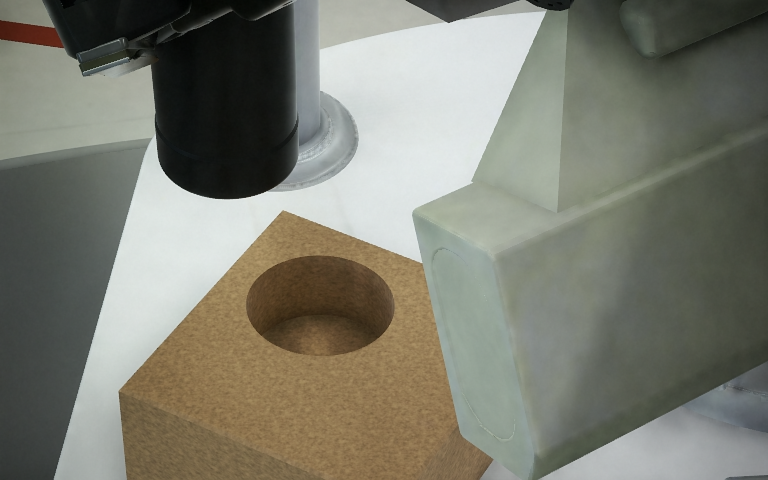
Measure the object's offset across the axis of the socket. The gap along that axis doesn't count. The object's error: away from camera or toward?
Away from the camera.

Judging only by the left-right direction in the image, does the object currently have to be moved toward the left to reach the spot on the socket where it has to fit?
No
